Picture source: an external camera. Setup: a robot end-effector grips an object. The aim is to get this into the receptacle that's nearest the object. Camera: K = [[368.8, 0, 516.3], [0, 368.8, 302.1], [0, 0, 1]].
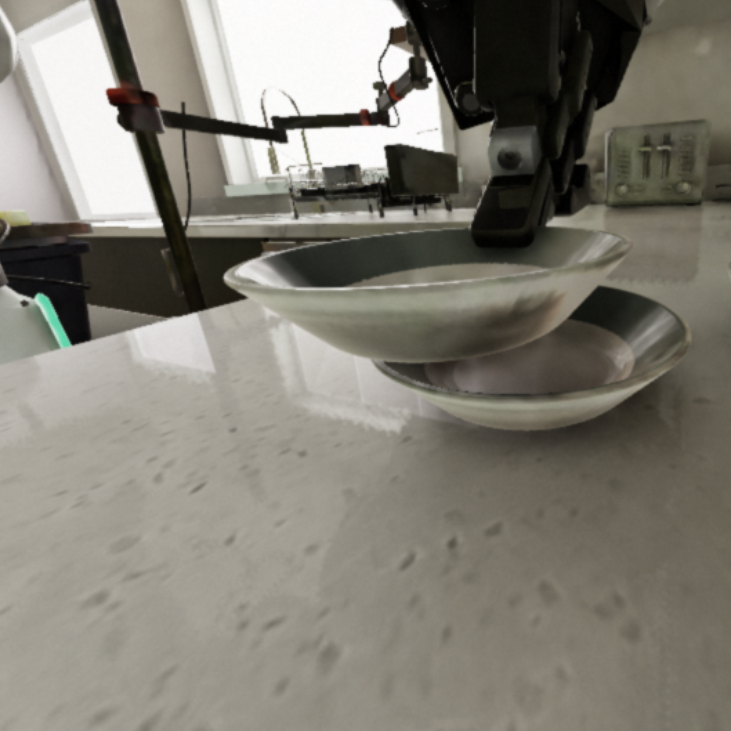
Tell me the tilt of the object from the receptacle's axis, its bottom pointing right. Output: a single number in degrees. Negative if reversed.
0
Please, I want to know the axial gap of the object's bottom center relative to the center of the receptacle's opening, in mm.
4.9
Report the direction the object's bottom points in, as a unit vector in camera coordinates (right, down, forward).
[0.05, 0.96, 0.29]
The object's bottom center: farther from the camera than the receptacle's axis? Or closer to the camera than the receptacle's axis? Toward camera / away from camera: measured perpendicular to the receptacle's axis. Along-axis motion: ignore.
closer
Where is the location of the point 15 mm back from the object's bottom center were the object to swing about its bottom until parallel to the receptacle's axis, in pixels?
[449, 263]
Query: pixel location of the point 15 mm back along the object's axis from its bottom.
[449, 263]
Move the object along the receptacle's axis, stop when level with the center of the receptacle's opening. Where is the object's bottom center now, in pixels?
[456, 336]
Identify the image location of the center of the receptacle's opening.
[527, 318]
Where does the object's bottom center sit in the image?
[455, 319]
